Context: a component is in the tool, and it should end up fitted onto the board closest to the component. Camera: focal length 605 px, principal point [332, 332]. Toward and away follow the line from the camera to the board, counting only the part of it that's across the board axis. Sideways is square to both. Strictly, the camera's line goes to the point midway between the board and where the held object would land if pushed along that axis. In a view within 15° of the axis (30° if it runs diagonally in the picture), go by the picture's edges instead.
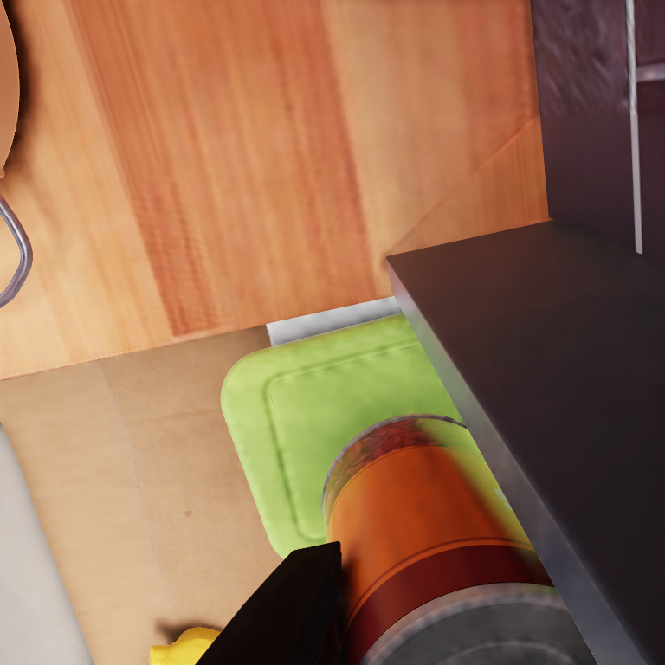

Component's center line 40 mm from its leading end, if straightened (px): [454, 631]
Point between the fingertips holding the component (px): [476, 638]
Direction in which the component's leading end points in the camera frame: [-0.07, -0.27, 0.96]
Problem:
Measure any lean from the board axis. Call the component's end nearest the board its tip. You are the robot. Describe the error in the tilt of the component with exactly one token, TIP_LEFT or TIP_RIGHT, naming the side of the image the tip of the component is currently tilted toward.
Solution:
TIP_LEFT
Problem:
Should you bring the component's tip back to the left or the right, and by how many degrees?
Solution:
The right, 2°
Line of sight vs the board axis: 32 deg
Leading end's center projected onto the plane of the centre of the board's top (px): [395, 438]
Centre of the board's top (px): [464, 427]
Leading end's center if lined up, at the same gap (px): [495, 485]
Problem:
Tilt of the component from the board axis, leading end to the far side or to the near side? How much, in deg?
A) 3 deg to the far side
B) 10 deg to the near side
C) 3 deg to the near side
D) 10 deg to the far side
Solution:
A
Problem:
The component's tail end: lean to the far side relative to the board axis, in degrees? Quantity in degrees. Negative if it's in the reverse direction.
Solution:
-3
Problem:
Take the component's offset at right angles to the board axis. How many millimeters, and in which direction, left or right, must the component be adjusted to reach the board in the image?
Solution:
19.1 mm, right
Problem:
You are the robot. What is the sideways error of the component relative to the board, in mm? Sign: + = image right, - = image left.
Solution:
-19.1 mm
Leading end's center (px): [414, 498]
